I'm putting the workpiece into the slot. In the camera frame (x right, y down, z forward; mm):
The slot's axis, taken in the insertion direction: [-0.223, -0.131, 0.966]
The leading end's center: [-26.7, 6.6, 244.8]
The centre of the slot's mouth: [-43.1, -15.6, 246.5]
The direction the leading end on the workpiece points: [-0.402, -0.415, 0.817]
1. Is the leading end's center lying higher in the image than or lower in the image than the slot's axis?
lower
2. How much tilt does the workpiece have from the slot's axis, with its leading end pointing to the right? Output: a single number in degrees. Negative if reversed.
-11
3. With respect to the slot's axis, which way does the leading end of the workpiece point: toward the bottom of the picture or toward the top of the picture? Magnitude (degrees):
up, 18 deg
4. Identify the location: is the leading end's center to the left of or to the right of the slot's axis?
right
